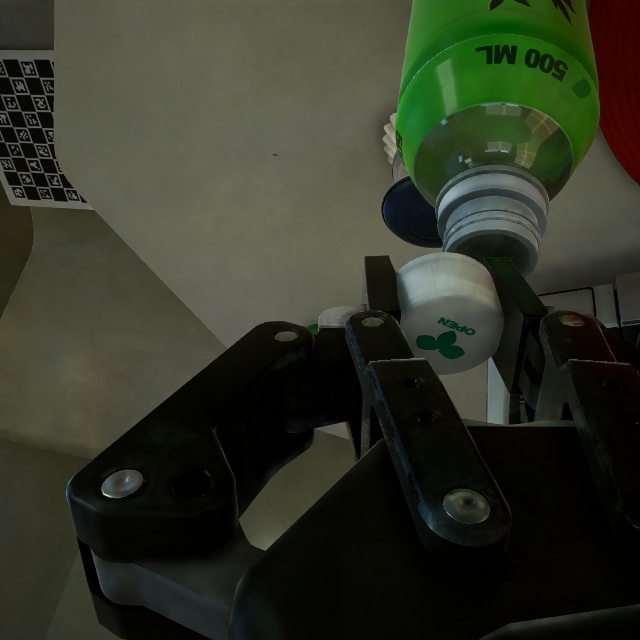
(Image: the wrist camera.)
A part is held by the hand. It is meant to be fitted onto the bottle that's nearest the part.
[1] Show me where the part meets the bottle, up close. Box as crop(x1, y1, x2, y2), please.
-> crop(270, 90, 560, 380)
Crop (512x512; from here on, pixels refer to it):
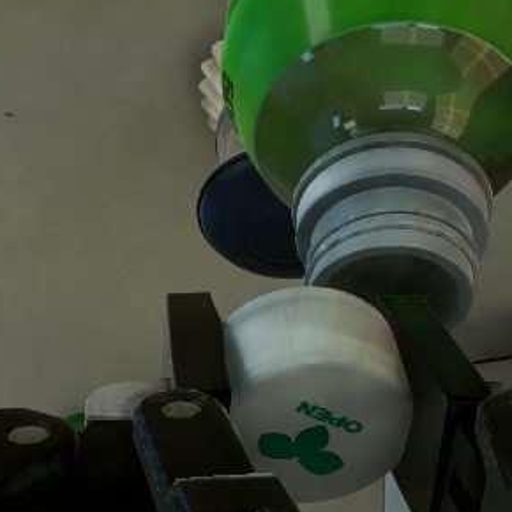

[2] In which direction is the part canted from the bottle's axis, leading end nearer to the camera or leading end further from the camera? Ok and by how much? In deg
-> further, 13°

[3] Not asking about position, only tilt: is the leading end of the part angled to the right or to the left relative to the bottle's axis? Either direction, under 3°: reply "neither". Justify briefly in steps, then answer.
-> Leading end at [296, 361]
10 mm back along its center line: [306, 404]
If it were straight, that would be at [292, 414]
The difference has a component of 13.2 px to the right
At about 6.83 px/mm, that's 13.2 / 6.83 = 1.9 mm
Its rear end leans asin(1.9 / 10) = 11° that way, so its leading end points to the left
Answer: left

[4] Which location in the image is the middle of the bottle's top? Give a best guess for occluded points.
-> [389, 300]

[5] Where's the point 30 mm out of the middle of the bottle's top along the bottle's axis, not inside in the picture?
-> [386, 460]

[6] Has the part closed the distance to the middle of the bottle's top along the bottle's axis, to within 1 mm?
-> no

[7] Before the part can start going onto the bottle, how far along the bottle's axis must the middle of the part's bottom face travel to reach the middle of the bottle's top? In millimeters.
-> 12.7 mm

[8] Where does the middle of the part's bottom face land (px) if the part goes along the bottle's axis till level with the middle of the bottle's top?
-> [301, 298]

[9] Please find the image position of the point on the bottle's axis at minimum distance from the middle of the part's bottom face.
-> [388, 364]
